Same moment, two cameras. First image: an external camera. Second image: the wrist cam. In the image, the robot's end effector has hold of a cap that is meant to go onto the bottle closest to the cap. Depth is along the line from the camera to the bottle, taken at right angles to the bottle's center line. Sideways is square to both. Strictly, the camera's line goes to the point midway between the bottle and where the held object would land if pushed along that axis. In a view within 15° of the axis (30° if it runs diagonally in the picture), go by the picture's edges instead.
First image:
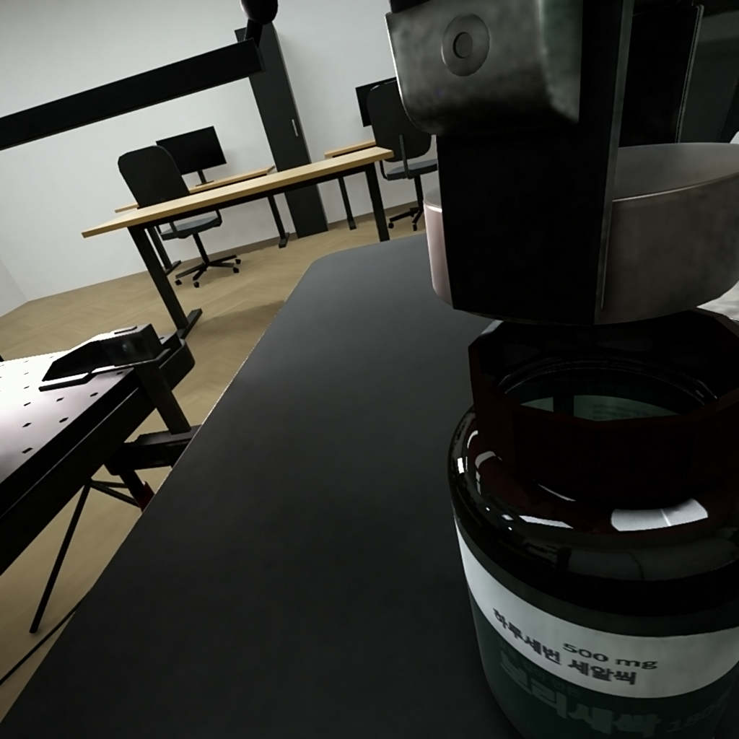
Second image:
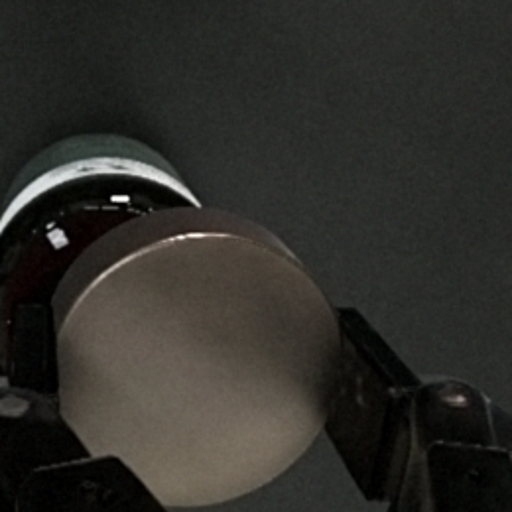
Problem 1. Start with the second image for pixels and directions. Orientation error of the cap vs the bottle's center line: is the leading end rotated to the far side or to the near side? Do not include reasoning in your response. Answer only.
Near side
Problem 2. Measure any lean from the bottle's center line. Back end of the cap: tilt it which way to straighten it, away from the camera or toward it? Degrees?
Toward the camera, 3°
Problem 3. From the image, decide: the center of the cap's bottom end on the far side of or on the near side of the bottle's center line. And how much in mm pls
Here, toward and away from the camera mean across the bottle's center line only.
Near side, 4.7 mm
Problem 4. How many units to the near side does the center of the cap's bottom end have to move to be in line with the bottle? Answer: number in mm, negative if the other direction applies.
-4.7
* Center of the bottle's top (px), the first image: x=597, y=346
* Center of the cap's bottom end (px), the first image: x=567, y=267
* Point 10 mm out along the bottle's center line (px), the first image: x=598, y=296
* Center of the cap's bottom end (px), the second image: x=182, y=341
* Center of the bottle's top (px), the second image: x=119, y=357
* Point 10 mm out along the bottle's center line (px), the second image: x=122, y=377
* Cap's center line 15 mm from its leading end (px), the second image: x=195, y=374
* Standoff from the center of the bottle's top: 11.1 mm
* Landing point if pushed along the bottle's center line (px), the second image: x=175, y=321
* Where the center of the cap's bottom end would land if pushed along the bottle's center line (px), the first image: x=567, y=317
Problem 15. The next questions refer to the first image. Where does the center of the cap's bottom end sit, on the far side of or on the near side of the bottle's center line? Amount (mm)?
Far side, 12.9 mm
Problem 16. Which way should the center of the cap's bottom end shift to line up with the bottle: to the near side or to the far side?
Near side
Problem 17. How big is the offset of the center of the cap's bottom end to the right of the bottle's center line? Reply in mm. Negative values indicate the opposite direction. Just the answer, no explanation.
-5.3
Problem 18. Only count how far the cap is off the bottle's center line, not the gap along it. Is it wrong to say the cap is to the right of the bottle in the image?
Yes
